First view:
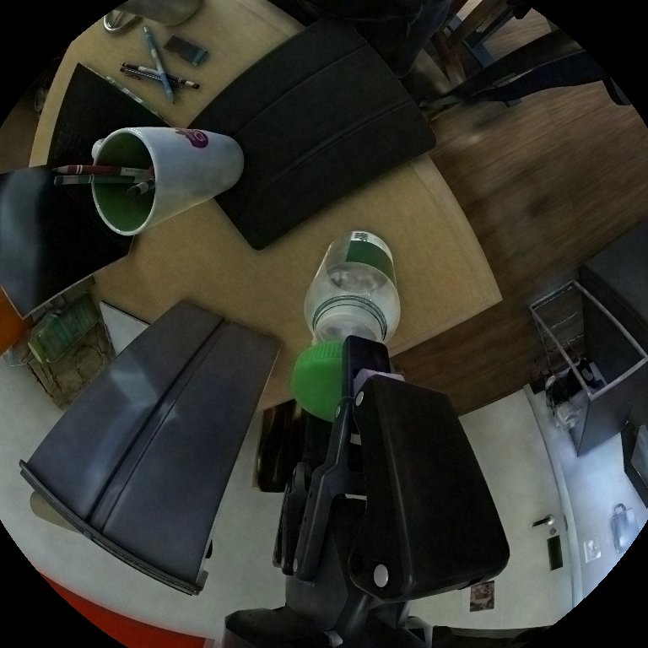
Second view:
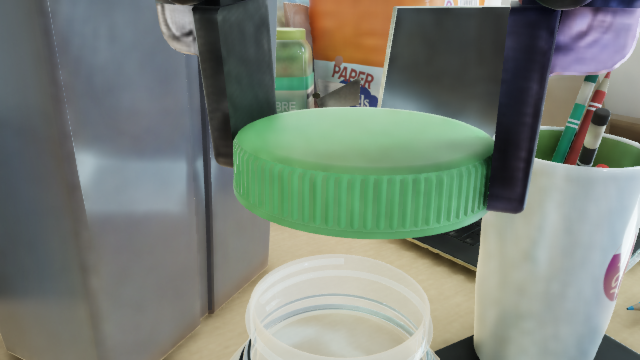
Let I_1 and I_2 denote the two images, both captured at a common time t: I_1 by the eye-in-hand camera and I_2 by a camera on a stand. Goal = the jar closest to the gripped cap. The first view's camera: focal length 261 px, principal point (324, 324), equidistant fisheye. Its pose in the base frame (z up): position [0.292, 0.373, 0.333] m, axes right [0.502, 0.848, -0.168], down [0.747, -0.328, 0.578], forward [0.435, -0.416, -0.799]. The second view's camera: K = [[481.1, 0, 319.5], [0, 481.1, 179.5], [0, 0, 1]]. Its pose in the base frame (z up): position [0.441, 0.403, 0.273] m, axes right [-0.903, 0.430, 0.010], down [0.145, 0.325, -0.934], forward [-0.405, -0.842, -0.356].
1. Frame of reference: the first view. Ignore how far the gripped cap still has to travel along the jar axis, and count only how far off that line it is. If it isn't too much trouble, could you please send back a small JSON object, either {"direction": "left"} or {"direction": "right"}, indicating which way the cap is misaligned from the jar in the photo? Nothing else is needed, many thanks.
{"direction": "right"}
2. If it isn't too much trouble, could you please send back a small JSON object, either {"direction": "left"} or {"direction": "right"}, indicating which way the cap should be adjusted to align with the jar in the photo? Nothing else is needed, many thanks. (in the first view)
{"direction": "left"}
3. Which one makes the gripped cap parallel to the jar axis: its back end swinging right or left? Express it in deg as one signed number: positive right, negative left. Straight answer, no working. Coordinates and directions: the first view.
1
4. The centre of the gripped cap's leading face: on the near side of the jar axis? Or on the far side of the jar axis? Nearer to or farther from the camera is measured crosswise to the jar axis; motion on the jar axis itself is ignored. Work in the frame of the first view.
Near side
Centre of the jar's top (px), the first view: (346, 347)
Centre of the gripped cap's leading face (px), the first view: (344, 380)
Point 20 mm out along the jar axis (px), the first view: (343, 368)
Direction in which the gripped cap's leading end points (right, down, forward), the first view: [0.18, -0.58, 0.80]
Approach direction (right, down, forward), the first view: [0.17, -0.58, 0.80]
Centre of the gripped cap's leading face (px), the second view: (361, 181)
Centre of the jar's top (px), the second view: (339, 297)
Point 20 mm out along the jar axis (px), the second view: (341, 230)
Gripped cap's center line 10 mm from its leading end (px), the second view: (363, 140)
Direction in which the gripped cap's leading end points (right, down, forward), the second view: [-0.01, 0.94, 0.34]
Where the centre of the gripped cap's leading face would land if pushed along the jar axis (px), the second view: (356, 304)
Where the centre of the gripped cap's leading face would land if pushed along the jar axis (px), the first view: (350, 342)
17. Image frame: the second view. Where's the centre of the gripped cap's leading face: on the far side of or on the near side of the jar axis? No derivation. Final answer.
Near side
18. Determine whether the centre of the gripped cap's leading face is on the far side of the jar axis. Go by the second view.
No
